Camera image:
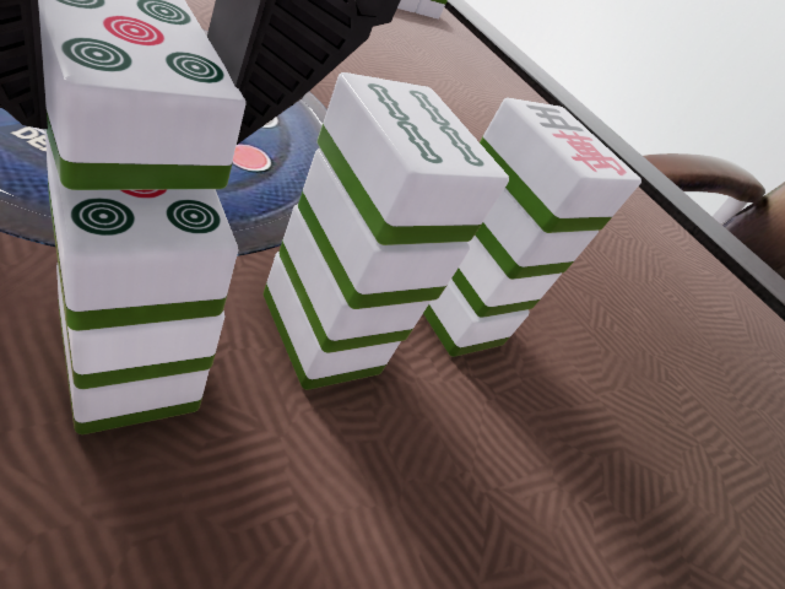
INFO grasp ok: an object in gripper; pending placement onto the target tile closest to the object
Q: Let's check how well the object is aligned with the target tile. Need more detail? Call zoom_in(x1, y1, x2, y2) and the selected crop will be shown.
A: zoom_in(40, 0, 370, 330)
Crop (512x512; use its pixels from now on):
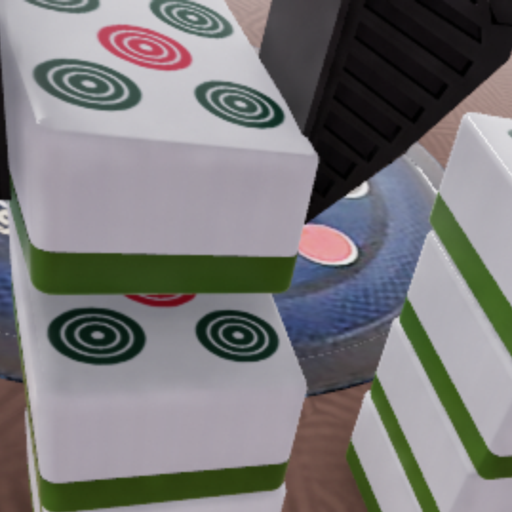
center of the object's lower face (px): [134, 198]
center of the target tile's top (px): [155, 281]
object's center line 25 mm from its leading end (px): [145, 47]
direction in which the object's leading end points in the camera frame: [-0.39, 0.66, 0.65]
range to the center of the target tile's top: 14.3 cm
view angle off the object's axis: 57 degrees
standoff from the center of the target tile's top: 4.1 mm
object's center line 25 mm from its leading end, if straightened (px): [142, 45]
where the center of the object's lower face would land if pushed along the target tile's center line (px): [133, 220]
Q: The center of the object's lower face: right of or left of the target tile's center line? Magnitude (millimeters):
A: left, 3.7 mm
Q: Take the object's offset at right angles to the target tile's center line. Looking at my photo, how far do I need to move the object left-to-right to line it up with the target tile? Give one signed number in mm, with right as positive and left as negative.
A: +3.7 mm
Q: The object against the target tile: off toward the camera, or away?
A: away
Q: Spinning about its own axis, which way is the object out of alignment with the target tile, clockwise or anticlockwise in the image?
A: It's out anticlockwise.
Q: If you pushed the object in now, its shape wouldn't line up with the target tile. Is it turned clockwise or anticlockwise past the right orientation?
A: It's turned anticlockwise past it.
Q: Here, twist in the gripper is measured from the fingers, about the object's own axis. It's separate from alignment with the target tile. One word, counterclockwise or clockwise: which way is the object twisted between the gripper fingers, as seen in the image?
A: counterclockwise
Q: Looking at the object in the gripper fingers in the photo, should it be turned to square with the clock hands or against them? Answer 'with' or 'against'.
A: with
